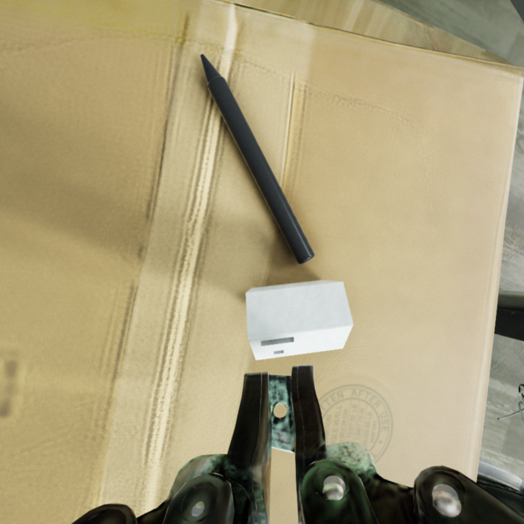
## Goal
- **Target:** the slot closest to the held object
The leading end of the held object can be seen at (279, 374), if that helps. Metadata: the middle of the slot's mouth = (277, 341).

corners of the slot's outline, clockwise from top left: (259, 341), (294, 336), (293, 341), (261, 346)
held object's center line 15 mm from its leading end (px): (280, 418)
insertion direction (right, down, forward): [-0.14, -0.83, 0.55]
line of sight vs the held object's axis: 72°
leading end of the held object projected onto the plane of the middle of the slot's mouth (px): (276, 343)
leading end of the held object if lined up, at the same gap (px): (280, 372)

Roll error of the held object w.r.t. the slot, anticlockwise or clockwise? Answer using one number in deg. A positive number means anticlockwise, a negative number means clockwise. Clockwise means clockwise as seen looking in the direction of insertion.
1

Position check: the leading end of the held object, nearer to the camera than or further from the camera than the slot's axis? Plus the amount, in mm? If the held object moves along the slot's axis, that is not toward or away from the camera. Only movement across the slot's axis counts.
further, 1.8 mm

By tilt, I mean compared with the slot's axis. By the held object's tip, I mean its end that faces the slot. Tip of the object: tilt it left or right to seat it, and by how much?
Left by 4°

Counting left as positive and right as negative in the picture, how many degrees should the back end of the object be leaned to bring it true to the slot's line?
-4°

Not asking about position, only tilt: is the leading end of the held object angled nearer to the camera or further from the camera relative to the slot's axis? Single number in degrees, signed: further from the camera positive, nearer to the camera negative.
5

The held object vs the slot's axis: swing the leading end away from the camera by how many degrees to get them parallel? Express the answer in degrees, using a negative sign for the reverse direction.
-5
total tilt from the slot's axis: 6°
